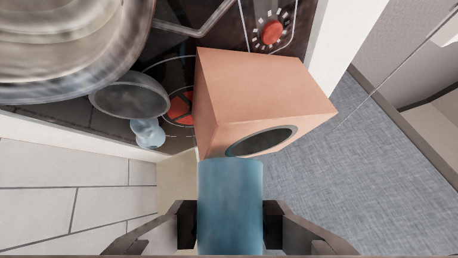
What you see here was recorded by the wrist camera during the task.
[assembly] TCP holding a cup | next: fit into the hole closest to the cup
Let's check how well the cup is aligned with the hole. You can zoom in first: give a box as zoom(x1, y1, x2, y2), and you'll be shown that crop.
zoom(110, 8, 360, 258)
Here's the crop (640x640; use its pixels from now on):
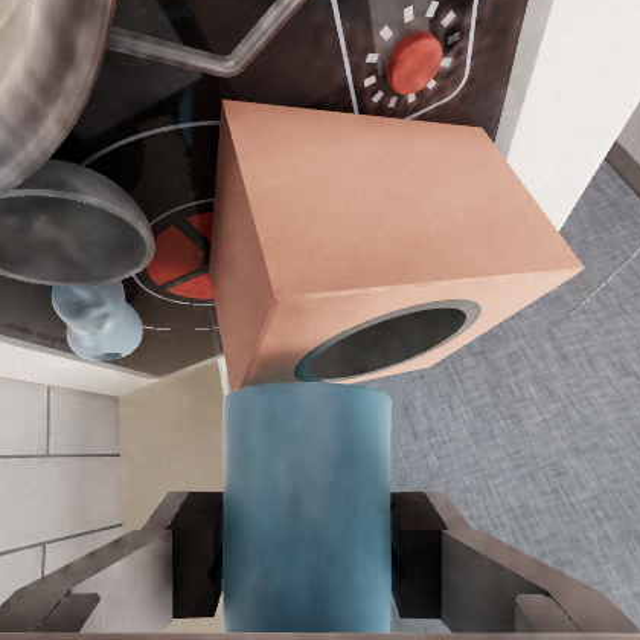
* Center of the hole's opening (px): (385, 348)
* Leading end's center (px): (306, 401)
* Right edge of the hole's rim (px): (464, 323)
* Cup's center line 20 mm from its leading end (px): (306, 488)
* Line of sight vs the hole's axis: 74.9°
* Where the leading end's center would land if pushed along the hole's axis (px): (299, 373)
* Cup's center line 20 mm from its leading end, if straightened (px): (329, 485)
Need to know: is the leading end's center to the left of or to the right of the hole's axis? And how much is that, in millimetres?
Left, 24 mm
